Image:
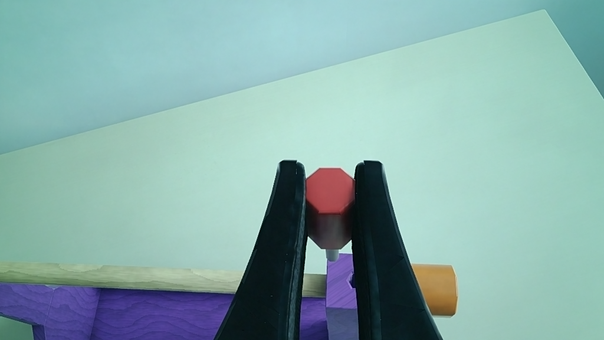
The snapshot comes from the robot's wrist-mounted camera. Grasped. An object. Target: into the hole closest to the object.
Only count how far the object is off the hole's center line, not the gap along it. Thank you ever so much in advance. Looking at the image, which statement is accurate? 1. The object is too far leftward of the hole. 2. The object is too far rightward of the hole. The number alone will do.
1

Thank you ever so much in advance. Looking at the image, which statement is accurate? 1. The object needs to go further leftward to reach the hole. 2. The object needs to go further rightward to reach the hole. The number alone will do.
2

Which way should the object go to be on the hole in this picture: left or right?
right

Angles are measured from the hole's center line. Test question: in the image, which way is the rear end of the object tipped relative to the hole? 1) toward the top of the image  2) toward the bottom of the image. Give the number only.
1

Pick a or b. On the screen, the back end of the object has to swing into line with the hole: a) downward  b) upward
a

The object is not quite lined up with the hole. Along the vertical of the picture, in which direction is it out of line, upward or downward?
Downward
